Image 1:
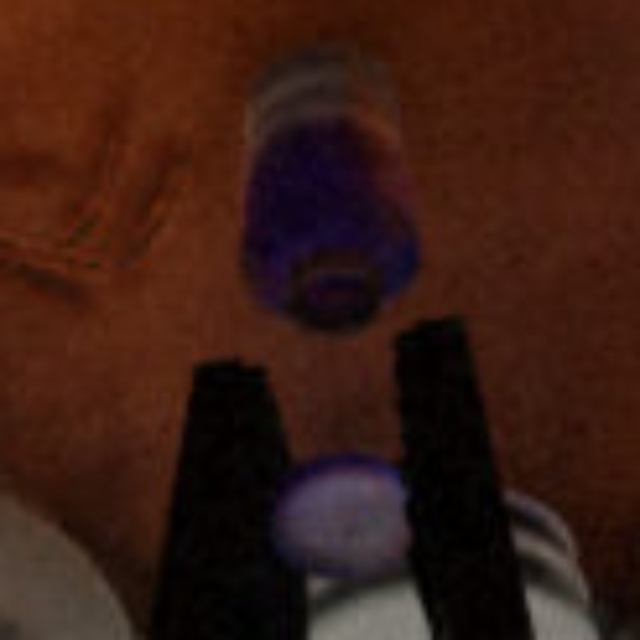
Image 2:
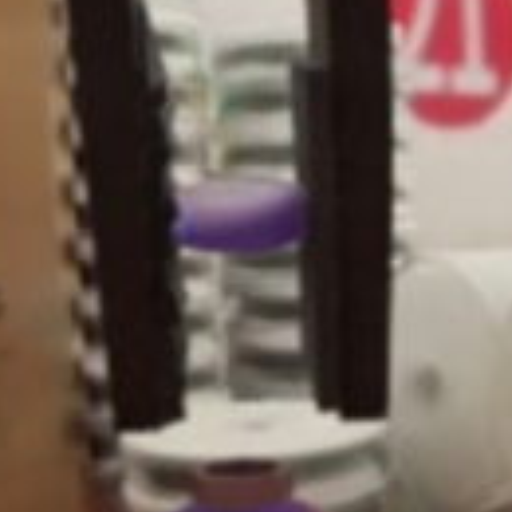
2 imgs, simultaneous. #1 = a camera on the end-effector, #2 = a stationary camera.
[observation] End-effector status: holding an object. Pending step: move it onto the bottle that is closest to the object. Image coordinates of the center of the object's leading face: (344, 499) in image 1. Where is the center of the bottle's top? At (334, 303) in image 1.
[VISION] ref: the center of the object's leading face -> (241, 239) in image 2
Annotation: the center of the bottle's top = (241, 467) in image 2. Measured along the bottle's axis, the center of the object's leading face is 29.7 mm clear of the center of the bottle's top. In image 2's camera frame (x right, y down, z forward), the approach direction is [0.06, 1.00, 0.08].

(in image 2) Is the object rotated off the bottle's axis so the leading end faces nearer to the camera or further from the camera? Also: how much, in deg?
13 deg further
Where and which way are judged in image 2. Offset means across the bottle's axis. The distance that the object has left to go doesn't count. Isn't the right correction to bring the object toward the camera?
Yes
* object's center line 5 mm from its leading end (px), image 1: (344, 524)
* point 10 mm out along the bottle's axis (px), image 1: (338, 353)
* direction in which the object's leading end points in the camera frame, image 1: [0.01, -0.33, 0.94]
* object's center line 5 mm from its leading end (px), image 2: (239, 203)
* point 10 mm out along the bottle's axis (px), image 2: (238, 393)
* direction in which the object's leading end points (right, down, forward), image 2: [0.08, 0.95, 0.30]
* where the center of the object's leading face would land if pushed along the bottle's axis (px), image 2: (252, 456)
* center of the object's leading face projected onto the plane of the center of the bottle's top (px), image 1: (332, 338)
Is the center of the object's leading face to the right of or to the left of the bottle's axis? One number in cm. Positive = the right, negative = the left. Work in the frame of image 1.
-0.06
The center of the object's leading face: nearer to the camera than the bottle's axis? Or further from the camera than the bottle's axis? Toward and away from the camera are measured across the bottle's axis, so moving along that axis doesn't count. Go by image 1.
further
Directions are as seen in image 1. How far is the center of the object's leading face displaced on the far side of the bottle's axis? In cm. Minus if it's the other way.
+0.65
